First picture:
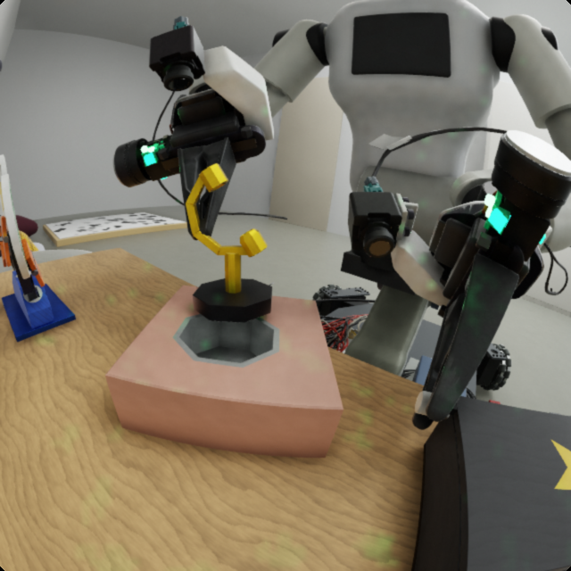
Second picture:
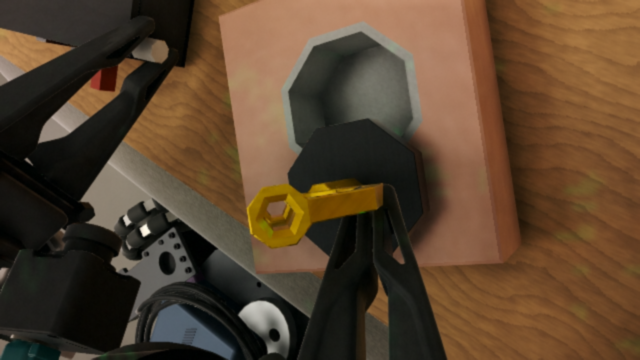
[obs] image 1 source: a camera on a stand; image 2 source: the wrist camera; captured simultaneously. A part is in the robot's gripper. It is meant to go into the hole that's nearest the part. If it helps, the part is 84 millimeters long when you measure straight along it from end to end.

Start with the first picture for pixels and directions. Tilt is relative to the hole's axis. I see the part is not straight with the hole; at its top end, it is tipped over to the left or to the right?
It is tipped to the left.
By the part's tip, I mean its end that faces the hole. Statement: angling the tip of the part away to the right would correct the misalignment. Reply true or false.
false
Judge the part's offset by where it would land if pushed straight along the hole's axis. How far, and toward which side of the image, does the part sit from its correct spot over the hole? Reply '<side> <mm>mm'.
right 2.5mm
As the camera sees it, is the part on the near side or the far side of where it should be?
the far side
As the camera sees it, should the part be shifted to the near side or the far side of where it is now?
the near side
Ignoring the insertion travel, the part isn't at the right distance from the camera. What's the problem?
It's too far from the camera.
